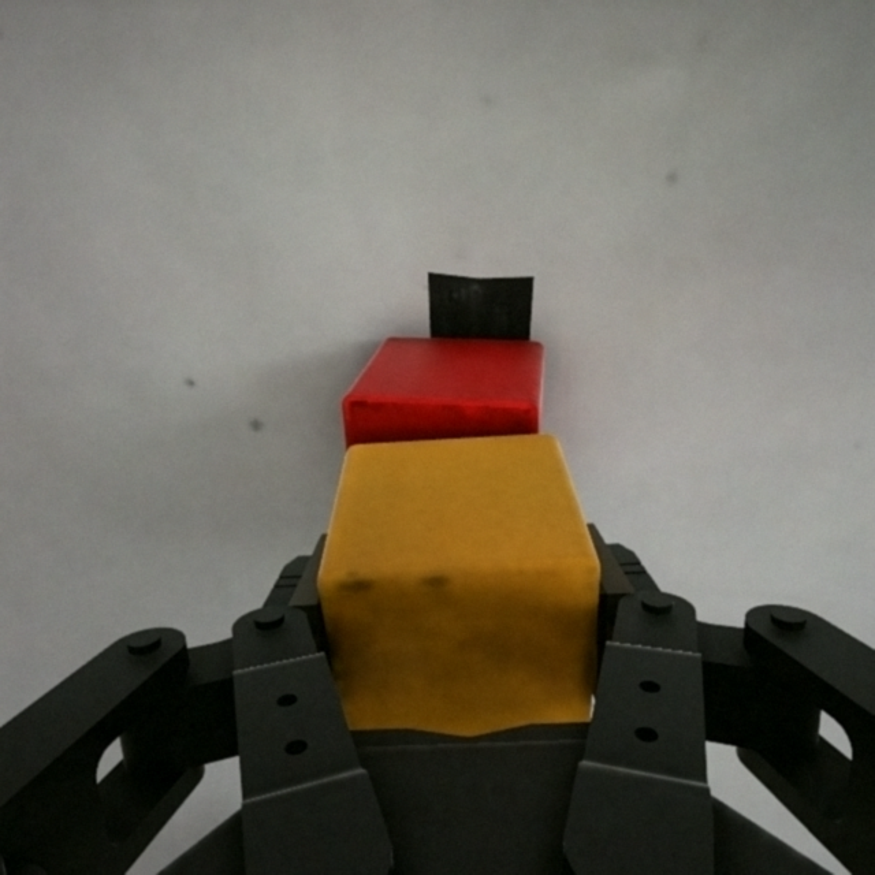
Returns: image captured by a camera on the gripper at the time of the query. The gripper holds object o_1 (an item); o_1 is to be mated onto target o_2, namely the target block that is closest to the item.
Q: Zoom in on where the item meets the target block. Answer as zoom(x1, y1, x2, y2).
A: zoom(250, 330, 770, 850)
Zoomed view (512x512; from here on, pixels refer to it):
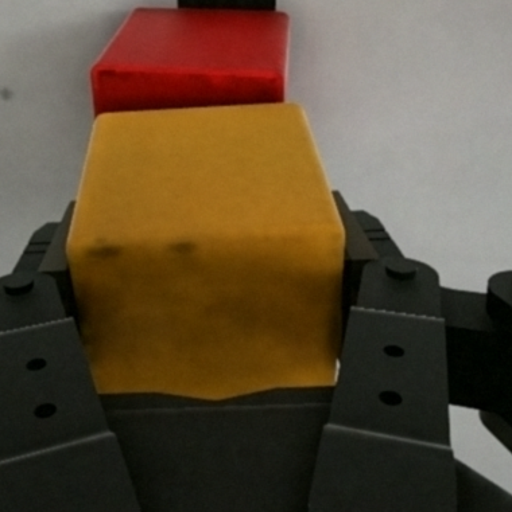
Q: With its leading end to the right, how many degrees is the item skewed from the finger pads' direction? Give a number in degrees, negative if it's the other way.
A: 0
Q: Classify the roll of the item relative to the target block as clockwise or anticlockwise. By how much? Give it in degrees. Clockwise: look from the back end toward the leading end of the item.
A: 2 deg anticlockwise
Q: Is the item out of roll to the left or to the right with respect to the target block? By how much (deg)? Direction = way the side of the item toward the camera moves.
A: 2 deg left
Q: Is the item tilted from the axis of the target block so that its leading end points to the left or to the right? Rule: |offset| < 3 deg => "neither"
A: Left
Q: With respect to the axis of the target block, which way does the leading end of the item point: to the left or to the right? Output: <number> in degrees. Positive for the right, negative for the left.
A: -10
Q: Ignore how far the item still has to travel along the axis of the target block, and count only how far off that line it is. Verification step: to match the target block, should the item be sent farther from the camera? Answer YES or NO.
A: NO
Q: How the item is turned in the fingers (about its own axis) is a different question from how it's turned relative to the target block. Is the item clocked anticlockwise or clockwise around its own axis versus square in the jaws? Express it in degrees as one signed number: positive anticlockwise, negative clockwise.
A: 1
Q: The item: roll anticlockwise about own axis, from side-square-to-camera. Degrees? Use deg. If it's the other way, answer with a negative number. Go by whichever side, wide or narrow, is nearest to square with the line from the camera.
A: 0
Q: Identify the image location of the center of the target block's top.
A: (185, 159)
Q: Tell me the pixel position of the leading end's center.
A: (203, 189)
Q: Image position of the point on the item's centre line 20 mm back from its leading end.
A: (205, 243)
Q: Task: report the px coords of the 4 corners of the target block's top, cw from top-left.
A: (87, 69), (283, 77), (276, 242), (103, 228)
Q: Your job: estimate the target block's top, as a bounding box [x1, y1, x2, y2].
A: [87, 69, 283, 242]
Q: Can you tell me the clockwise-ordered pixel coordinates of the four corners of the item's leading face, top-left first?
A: (95, 110), (301, 98), (297, 258), (117, 268)
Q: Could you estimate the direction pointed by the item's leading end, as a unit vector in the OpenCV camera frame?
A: [-0.01, -0.47, 0.88]
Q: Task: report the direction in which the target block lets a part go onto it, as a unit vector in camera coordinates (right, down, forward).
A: [0.16, -0.45, 0.88]
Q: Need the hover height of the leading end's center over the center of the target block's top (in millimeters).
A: 5.7
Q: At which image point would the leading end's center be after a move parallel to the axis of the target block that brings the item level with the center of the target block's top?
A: (206, 176)
